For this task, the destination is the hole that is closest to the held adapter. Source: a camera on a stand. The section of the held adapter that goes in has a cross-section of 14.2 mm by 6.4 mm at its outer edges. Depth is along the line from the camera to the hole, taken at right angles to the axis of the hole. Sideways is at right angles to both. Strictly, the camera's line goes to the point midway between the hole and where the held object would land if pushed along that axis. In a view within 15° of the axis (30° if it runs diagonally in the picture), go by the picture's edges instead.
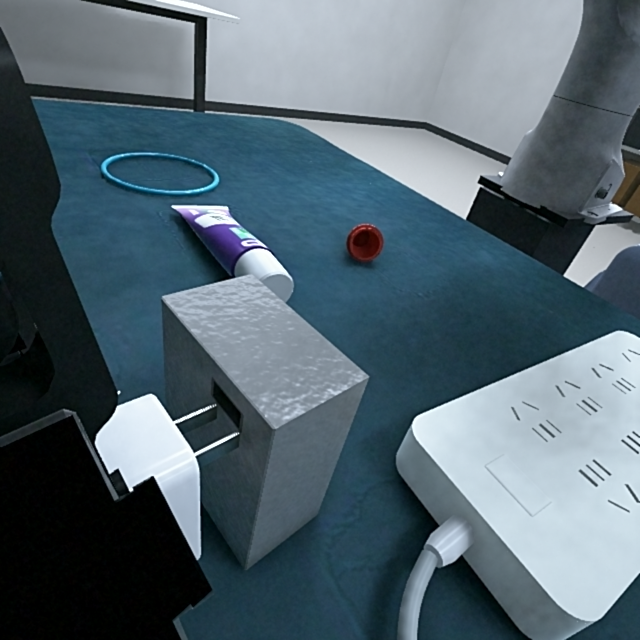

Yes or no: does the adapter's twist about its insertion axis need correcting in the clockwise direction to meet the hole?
Yes
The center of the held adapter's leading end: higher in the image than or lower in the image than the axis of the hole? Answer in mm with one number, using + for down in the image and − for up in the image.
5
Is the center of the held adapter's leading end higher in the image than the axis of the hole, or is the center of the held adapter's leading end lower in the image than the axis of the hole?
Lower
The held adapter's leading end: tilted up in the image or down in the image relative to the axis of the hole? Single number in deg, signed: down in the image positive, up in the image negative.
1
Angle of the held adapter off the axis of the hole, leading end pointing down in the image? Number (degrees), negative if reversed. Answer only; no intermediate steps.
1
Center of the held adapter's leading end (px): [227, 424]
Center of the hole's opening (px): [226, 404]
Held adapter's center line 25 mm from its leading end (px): [141, 465]
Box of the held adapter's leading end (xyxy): [215, 401, 240, 447]
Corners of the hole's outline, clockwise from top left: [213, 380], [241, 413], [239, 429], [212, 396]
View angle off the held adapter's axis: 69°
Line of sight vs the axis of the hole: 68°
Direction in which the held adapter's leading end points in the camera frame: [0.75, -0.27, 0.61]
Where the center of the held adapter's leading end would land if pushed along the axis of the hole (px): [232, 421]
